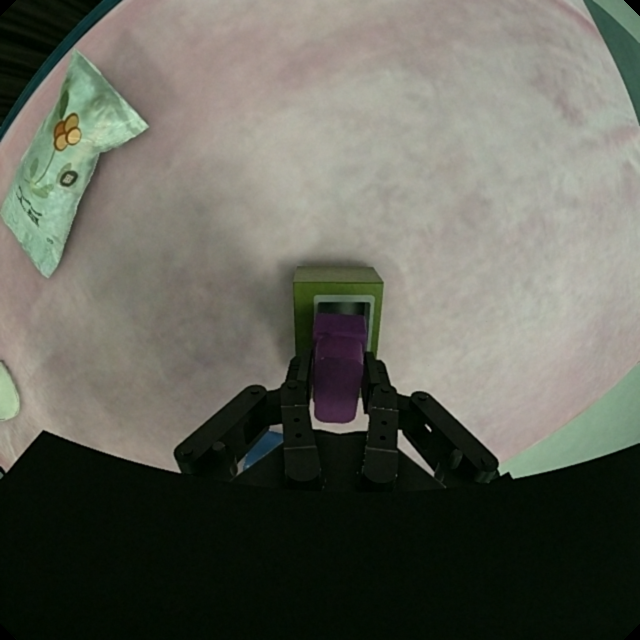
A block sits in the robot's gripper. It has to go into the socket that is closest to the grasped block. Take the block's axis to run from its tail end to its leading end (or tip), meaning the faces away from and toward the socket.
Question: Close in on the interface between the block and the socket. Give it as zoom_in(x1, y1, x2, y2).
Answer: zoom_in(240, 250, 420, 430)
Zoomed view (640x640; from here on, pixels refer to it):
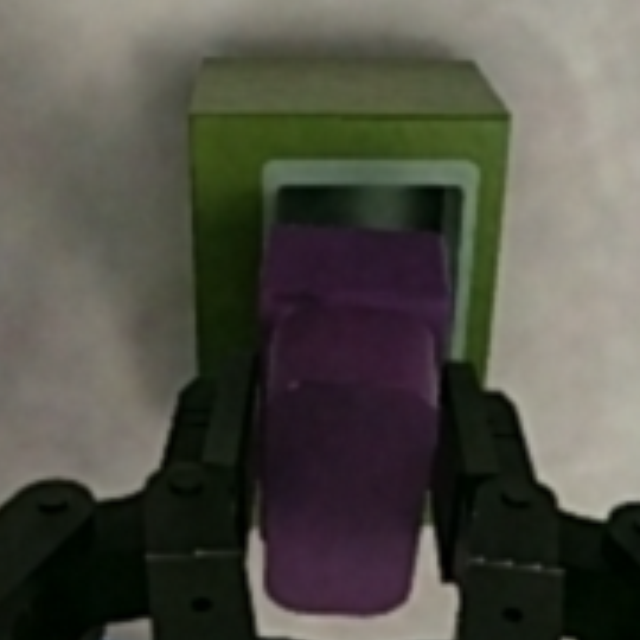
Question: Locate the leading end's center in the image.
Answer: (346, 366)
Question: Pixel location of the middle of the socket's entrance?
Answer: (364, 343)
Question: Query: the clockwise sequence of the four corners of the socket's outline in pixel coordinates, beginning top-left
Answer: (275, 183), (465, 184), (439, 479), (275, 480)
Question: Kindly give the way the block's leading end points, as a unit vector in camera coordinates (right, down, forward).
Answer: [0.05, -0.56, 0.82]
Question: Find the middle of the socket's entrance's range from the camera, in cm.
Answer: 21.1 cm
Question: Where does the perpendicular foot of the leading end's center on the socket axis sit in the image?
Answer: (367, 363)
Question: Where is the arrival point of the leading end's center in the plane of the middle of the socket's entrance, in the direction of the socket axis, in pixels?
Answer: (344, 346)
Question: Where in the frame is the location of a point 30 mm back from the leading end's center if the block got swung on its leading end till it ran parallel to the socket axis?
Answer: (357, 458)
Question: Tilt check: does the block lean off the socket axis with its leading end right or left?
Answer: Right
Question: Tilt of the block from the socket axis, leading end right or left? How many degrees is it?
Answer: Right, 5 deg
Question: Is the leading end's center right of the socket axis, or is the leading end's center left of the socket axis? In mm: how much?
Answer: Left, 4.0 mm
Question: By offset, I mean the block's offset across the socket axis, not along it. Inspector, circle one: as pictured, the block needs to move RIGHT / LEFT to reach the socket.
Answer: Right
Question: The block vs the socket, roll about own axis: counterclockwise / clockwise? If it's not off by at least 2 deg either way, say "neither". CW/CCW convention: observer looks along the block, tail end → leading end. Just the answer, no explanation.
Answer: neither
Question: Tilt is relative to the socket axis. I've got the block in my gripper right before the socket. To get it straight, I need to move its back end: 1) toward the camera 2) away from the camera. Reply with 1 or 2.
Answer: 1
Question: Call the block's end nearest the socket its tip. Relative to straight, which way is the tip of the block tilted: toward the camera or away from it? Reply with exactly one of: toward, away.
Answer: toward
